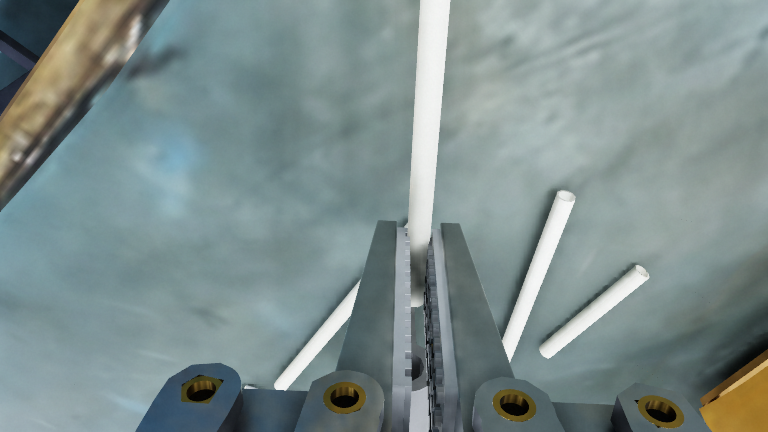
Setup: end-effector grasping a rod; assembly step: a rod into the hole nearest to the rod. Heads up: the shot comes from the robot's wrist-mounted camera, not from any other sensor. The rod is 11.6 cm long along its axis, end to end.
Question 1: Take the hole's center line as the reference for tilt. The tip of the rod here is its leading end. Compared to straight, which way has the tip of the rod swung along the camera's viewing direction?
Toward the camera

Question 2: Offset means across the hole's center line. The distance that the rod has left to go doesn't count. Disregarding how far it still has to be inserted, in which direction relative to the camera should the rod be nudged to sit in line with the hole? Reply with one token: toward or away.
away
